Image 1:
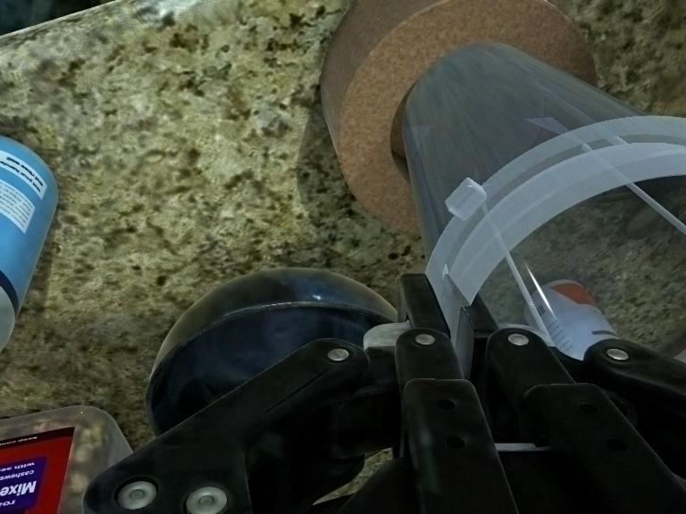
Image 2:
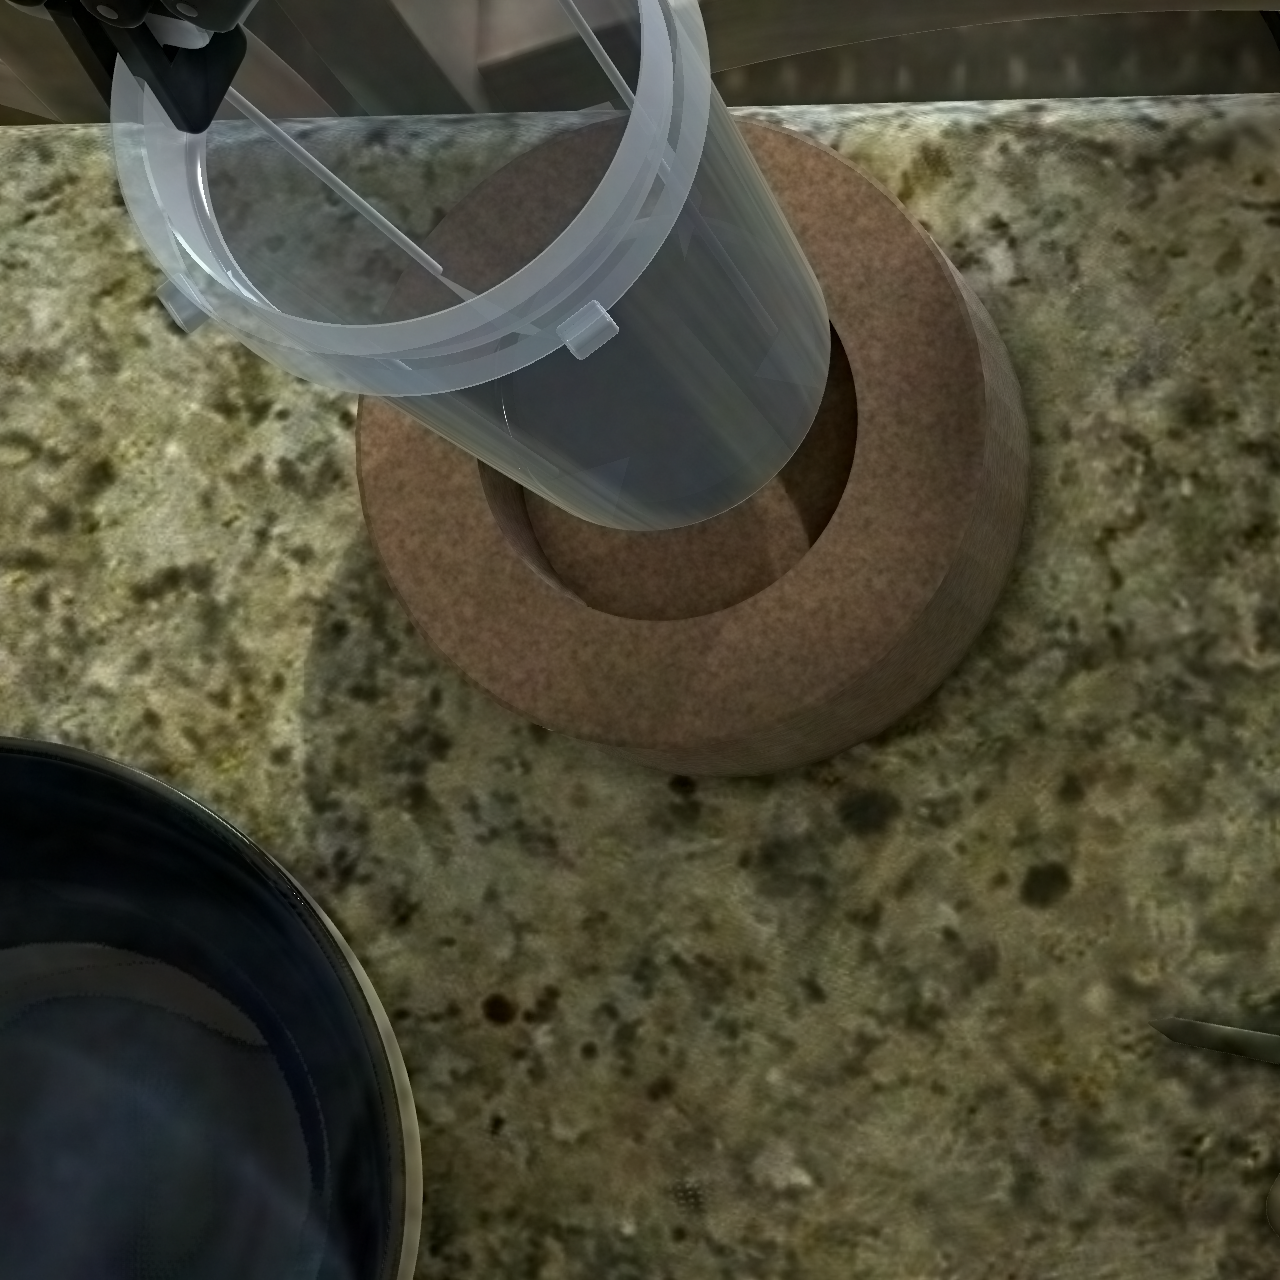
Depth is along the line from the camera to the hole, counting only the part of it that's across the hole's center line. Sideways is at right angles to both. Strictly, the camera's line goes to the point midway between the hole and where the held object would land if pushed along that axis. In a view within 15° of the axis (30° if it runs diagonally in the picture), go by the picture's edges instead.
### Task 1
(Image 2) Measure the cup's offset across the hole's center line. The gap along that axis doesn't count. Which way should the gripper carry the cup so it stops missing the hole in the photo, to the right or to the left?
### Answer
It should carry it to the left.
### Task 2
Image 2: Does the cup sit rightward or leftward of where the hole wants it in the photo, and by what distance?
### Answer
Rightward, 2.0 mm
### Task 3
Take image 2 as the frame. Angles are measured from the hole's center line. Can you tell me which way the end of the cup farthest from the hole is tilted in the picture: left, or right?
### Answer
Left
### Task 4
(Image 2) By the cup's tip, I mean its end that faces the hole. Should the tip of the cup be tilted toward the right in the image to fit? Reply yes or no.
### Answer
no
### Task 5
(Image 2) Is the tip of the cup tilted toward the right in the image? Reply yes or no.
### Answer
yes
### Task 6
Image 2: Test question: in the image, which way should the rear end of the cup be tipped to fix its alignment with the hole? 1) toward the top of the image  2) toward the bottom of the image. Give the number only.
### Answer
2
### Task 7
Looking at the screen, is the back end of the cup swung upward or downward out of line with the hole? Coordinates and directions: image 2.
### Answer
upward
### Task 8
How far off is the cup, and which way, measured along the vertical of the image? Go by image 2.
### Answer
11.0 mm toward the top
